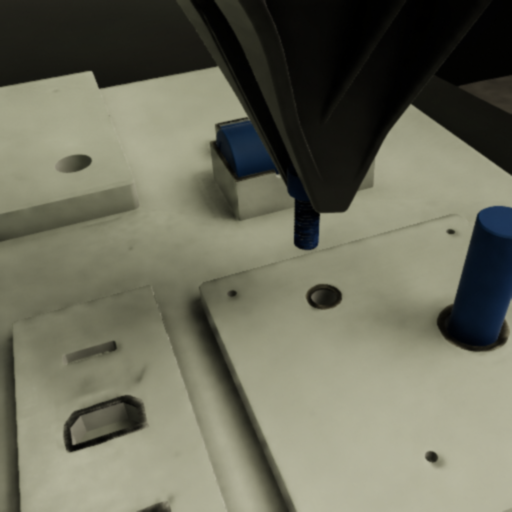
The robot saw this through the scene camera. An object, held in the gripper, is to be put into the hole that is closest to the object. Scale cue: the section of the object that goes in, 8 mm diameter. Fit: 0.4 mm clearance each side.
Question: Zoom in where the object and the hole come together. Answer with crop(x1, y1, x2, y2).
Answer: crop(220, 180, 380, 340)
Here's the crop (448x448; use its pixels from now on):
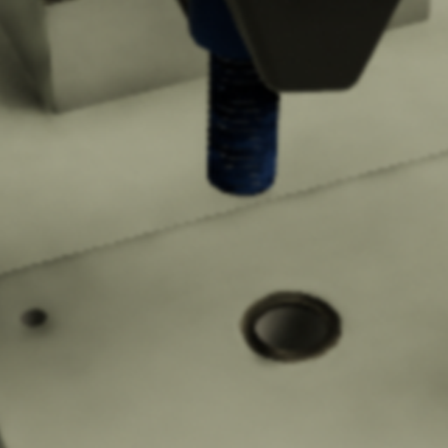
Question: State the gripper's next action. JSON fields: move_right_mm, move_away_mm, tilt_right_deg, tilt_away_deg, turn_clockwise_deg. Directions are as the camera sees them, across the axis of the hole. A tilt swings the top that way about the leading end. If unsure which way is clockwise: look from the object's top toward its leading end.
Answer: {"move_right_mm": 6.0, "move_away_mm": -0.1, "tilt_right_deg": -2, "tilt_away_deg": -1, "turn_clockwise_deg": 0}
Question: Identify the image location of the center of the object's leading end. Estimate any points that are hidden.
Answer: [241, 178]
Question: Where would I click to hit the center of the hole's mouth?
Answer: [291, 326]
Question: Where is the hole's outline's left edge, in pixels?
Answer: [254, 325]
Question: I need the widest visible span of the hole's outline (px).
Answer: 72 px
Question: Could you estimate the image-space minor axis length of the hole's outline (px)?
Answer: 48 px
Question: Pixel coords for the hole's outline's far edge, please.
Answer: [290, 302]
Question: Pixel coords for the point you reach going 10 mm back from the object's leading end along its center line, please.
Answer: [243, 106]
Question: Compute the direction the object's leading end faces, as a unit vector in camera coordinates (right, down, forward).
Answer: [0.03, 0.79, 0.61]
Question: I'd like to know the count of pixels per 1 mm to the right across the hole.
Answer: 8.1
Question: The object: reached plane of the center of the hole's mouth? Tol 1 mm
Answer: no
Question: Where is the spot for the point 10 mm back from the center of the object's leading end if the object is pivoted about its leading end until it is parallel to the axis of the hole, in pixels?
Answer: [240, 107]
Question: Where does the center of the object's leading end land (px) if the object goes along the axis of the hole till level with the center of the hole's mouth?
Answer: [242, 325]
